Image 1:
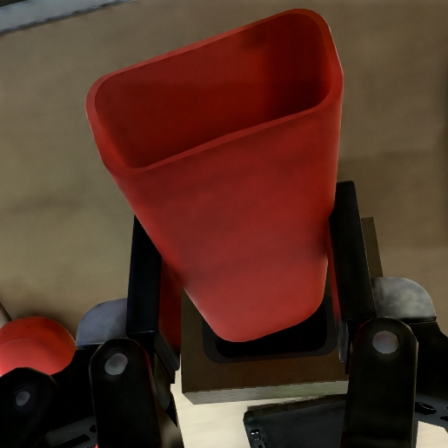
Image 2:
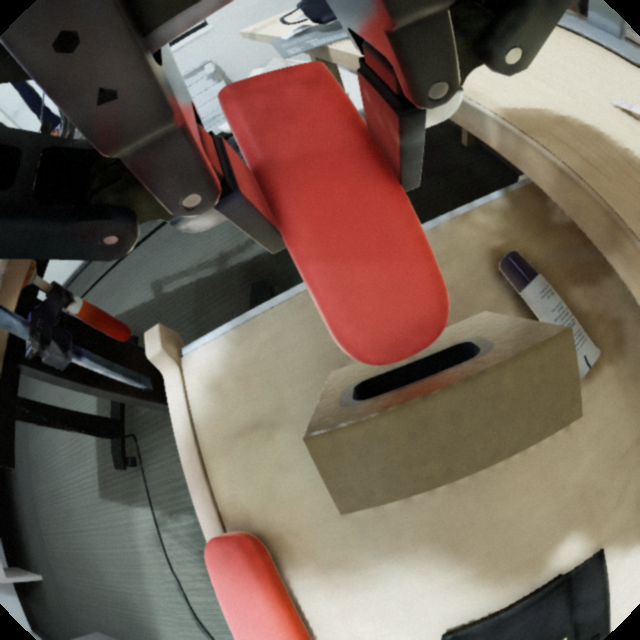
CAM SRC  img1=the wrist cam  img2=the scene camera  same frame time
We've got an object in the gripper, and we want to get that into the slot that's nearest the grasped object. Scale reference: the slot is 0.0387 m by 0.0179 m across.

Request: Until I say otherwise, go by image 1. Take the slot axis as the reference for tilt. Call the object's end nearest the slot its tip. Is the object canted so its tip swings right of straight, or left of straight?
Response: Right
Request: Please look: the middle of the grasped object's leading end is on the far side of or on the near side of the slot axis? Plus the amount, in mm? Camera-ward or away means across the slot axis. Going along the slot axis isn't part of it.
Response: 3.6 mm to the far side
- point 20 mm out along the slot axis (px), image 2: [392, 303]
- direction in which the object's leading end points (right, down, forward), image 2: [0.40, 0.91, -0.03]
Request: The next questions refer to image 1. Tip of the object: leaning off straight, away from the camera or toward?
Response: Toward
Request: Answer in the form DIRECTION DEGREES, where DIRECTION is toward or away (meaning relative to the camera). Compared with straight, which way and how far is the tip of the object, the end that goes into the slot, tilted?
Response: toward 3
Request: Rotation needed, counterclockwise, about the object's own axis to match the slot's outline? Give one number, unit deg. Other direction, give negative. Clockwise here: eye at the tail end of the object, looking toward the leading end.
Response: -15
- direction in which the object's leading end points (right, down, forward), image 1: [0.14, 0.40, 0.91]
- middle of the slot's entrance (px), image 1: [270, 328]
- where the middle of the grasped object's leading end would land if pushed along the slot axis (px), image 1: [268, 318]
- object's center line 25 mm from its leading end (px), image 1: [260, 285]
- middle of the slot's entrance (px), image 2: [416, 369]
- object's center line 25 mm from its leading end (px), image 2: [373, 274]
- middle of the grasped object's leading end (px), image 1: [268, 314]
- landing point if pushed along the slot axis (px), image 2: [412, 367]
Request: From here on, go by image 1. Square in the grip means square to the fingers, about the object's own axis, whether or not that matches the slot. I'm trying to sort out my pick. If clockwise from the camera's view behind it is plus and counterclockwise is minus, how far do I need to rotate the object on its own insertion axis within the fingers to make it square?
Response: 16°
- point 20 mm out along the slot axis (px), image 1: [268, 310]
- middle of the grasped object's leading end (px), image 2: [408, 353]
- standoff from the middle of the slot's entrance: 4.5 mm
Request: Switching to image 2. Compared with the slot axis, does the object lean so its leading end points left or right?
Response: right
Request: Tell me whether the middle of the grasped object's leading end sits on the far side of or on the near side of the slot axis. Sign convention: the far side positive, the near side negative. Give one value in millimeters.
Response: 3.5
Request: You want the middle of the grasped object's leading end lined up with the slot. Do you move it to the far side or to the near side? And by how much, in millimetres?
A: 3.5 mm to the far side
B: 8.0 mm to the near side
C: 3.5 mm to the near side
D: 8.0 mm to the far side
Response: C
